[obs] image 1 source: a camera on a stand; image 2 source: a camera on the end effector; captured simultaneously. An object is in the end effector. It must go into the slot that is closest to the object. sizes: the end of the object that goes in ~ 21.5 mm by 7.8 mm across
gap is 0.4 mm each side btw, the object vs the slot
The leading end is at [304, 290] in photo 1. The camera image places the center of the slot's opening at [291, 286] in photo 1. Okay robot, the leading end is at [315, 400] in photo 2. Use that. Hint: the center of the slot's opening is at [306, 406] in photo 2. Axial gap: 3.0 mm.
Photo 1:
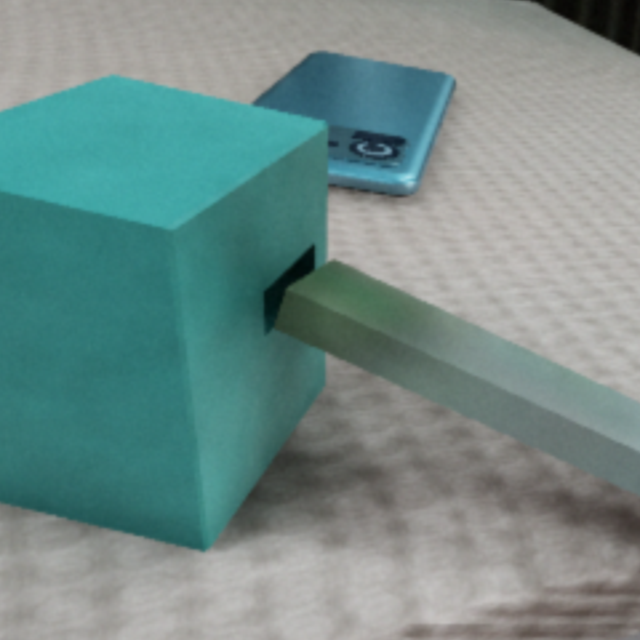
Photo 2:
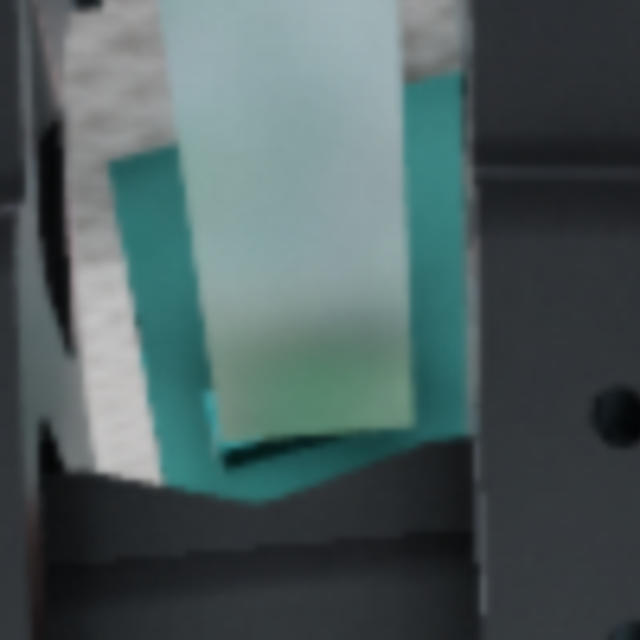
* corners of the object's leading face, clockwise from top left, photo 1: [286, 288], [332, 257], [320, 293], [273, 328]
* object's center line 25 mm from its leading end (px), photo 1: [431, 349]
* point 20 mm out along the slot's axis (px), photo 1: [397, 311]
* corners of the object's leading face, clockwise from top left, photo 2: [220, 375], [407, 358], [413, 426], [221, 443]
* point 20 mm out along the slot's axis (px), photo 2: [300, 357]
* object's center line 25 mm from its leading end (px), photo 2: [304, 282]
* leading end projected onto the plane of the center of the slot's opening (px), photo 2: [316, 407]
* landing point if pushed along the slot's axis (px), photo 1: [289, 287]

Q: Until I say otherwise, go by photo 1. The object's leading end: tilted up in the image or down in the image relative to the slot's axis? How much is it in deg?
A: 12.2 deg up

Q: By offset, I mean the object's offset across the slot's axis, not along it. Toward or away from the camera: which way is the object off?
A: Toward the camera

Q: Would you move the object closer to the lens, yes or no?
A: No

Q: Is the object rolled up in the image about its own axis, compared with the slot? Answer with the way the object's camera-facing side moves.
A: yes

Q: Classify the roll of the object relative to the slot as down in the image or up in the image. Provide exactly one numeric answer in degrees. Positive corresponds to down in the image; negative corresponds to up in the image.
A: -9.9

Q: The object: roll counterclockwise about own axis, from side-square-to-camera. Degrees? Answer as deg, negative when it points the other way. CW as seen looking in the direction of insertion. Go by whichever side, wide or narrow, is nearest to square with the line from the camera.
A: 24.6

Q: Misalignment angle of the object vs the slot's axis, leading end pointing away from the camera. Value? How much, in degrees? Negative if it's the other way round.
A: -5.1

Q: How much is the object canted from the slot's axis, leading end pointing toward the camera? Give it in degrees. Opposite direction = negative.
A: 5.1

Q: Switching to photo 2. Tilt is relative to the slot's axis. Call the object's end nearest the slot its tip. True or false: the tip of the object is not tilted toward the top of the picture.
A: True

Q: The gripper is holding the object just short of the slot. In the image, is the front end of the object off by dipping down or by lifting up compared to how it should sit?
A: down
